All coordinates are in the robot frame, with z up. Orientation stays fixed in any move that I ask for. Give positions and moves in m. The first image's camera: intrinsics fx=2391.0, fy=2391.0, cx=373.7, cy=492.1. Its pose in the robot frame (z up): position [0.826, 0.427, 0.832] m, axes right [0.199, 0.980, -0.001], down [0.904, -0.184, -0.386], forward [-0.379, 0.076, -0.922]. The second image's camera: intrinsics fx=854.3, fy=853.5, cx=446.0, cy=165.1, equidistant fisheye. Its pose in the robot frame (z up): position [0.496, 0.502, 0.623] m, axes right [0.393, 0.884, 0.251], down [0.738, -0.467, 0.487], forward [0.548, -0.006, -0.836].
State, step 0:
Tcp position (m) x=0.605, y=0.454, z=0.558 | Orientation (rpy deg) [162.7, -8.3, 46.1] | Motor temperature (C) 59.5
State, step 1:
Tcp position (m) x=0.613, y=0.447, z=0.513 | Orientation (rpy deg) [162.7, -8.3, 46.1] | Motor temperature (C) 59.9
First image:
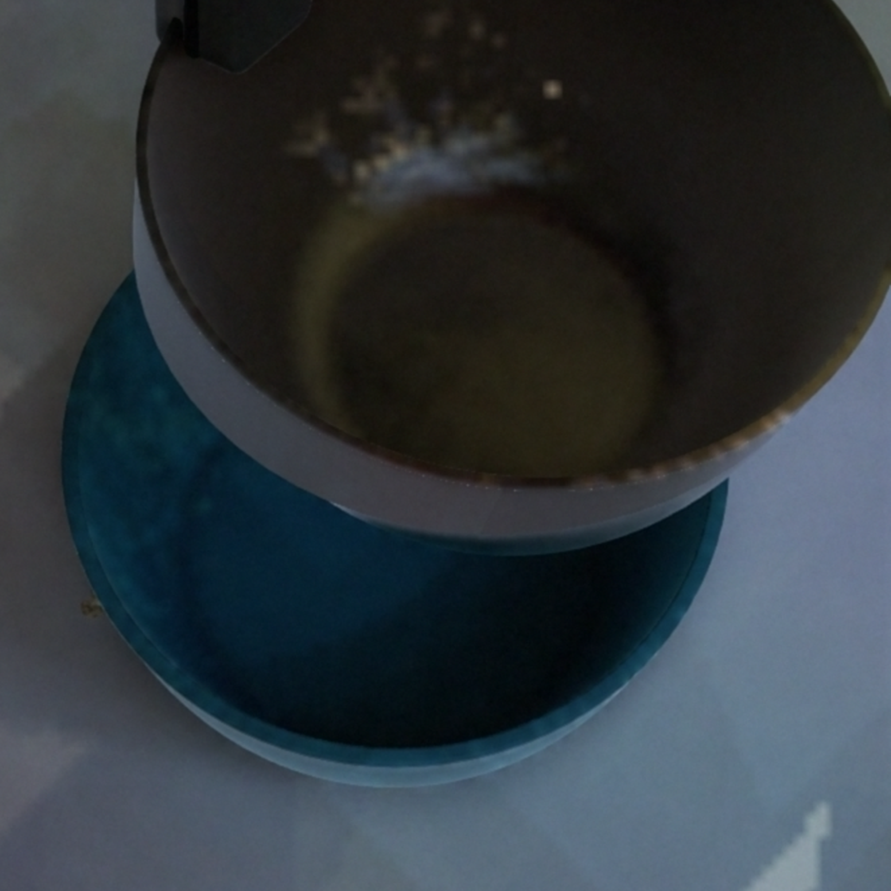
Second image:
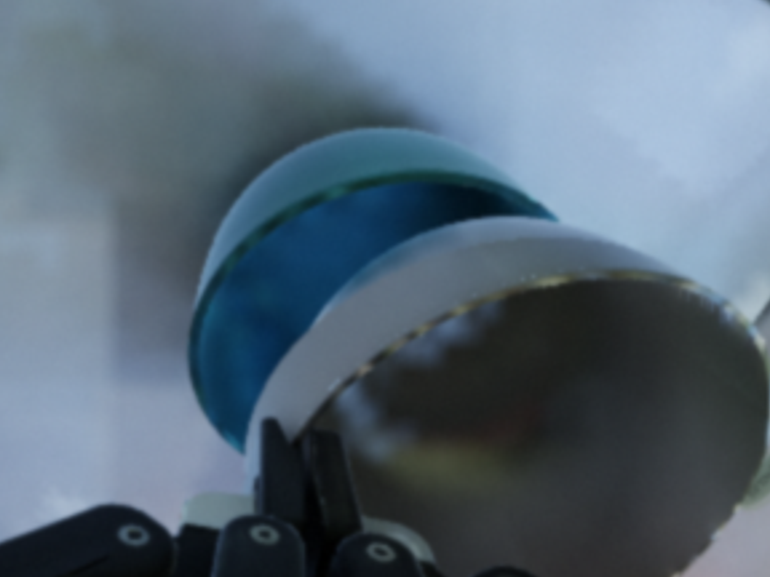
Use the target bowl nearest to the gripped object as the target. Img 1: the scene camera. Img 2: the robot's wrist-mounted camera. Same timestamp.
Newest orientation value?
[162.7, -8.3, 46.1]
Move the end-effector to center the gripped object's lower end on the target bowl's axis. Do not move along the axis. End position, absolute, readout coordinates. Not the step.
x=0.619, y=0.430, z=0.513
